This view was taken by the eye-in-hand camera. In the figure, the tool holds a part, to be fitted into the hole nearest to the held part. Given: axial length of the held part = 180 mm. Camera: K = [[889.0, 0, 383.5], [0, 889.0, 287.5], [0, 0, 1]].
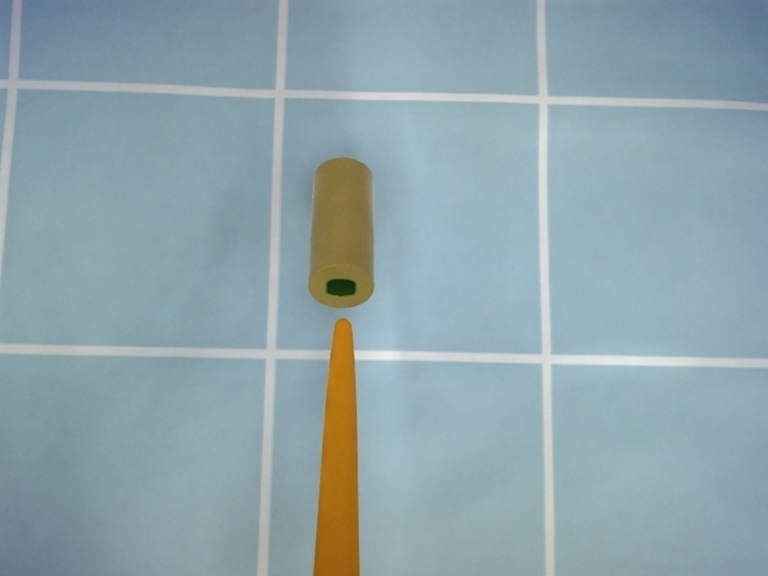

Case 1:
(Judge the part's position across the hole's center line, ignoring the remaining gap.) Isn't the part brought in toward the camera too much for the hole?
No
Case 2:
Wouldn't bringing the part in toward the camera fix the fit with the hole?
Yes
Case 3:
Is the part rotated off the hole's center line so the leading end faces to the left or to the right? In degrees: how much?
0°
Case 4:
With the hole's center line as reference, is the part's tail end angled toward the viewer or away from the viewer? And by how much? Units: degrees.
1° away
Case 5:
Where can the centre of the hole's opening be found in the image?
(341, 287)
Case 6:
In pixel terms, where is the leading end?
(343, 319)
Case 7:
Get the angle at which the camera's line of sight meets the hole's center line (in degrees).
50
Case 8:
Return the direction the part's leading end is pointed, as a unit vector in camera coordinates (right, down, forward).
[-0.01, -0.77, 0.63]
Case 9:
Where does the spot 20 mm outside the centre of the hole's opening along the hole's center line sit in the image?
(339, 355)
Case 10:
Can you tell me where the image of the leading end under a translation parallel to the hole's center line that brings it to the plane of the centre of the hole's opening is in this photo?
(343, 290)
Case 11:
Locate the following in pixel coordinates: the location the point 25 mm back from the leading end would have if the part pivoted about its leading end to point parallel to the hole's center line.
(341, 410)
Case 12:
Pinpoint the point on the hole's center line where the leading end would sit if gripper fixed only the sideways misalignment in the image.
(340, 316)
